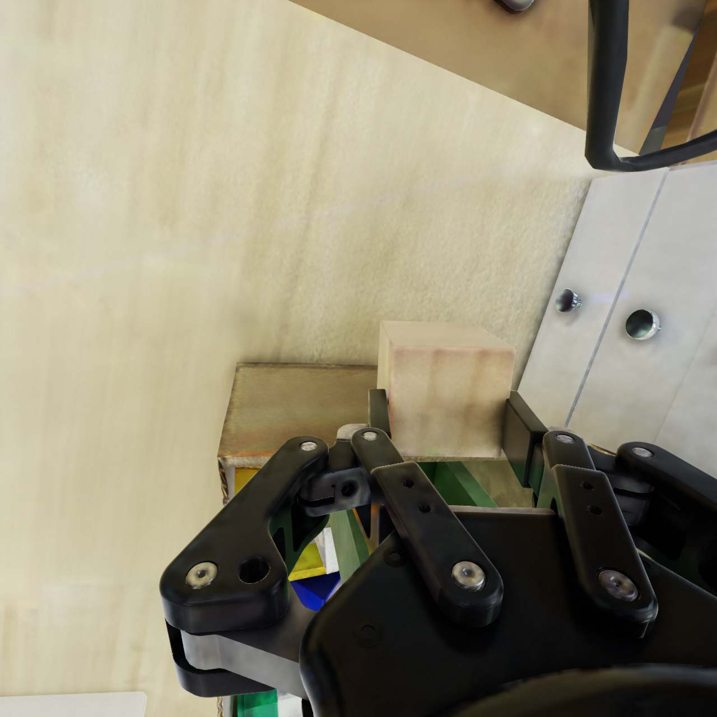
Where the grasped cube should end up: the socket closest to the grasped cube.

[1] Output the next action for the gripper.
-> Swing the grasped cube's back end 3° right, pivoting on its leading end. Twist it 10° counterclockwise, as seen from its back end. Shift the grasped cube 4.5 mm left and 4.5 mm toward the camera. Then push it straight in.

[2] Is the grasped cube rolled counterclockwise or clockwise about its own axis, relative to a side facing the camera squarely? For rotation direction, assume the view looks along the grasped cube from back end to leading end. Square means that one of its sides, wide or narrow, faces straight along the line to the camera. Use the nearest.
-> counterclockwise

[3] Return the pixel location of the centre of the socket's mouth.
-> (412, 483)

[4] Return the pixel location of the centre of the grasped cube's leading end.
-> (430, 429)

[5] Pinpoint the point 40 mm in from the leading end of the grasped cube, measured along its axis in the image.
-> (438, 346)

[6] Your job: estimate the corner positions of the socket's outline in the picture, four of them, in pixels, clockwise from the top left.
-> (352, 456), (438, 453), (486, 517), (376, 525)

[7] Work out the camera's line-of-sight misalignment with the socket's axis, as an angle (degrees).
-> 57°

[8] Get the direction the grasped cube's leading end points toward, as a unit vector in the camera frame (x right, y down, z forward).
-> [-0.03, 0.96, 0.27]

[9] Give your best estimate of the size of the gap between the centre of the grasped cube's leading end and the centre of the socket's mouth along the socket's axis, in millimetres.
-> 27.7 mm

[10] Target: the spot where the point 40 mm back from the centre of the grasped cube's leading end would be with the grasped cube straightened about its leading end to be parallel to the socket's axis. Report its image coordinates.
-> (443, 346)

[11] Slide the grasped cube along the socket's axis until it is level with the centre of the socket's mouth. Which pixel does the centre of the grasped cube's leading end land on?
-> (422, 480)
